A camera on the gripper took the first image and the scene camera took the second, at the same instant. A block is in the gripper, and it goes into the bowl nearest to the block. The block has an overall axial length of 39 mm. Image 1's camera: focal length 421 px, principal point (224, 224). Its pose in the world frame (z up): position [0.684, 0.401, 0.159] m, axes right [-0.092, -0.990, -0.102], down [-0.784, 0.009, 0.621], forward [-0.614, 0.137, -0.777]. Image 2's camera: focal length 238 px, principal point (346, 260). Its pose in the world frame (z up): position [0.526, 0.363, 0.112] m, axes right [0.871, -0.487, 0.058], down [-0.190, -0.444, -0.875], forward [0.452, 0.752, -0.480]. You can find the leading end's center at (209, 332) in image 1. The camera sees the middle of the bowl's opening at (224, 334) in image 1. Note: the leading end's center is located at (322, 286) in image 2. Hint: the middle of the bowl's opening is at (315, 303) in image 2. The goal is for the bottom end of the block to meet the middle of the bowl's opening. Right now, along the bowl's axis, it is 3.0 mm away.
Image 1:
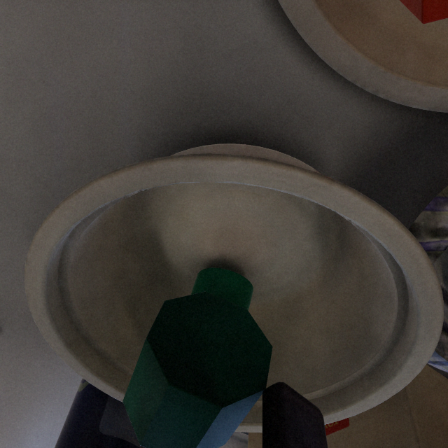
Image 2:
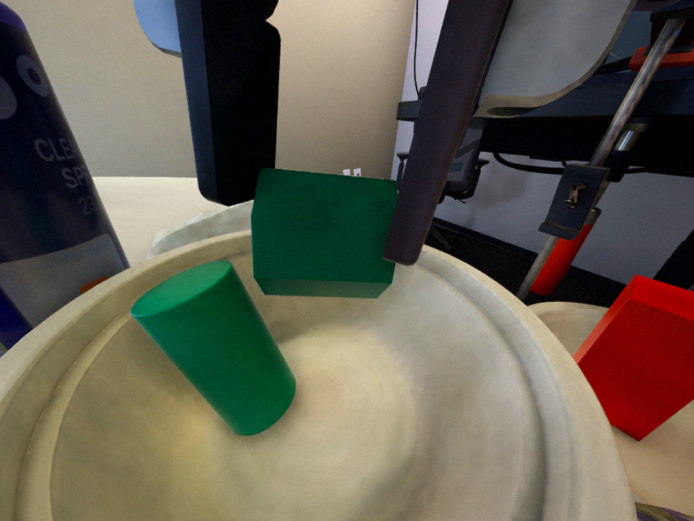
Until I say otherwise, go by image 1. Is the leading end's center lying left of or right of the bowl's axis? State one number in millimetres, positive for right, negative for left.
-5.7

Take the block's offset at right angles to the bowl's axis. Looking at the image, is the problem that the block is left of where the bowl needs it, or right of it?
It's left of it.

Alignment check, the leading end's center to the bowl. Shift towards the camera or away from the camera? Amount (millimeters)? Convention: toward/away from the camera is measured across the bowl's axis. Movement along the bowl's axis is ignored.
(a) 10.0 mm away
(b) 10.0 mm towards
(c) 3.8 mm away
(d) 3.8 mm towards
c

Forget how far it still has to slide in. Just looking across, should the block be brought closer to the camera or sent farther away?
farther away

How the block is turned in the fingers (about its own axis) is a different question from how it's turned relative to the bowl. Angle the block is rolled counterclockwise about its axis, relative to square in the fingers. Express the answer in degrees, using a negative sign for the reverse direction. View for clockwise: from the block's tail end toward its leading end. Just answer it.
24

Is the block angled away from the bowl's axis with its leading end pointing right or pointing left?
Right

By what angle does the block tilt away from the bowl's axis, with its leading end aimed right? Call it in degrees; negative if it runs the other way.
7

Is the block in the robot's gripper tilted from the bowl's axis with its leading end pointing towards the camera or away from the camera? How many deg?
5 degrees away

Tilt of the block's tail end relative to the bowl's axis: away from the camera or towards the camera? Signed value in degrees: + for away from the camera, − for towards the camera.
-5
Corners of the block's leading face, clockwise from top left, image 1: (201, 289), (251, 310), (217, 370), (173, 351)
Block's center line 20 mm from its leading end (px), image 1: (194, 376)
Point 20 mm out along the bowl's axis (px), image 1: (218, 381)
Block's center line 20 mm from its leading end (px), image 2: (326, 232)
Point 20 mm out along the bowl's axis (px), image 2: (315, 252)
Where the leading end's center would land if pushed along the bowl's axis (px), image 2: (322, 292)
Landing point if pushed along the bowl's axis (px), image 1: (210, 325)

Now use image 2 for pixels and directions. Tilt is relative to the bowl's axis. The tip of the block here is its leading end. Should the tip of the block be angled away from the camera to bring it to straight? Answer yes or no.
yes

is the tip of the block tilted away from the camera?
no

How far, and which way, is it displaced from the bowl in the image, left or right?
2.5 mm right
